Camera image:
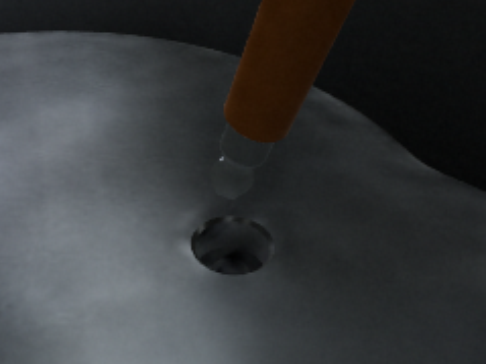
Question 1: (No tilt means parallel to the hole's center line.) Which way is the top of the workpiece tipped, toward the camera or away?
toward
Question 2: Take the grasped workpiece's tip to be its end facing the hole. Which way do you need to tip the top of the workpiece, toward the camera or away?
away
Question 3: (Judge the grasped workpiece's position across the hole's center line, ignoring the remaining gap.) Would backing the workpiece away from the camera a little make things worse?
No
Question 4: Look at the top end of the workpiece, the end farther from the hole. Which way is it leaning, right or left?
Right
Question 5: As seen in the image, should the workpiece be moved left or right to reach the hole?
Right
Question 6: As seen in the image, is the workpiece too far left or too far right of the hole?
Too far left
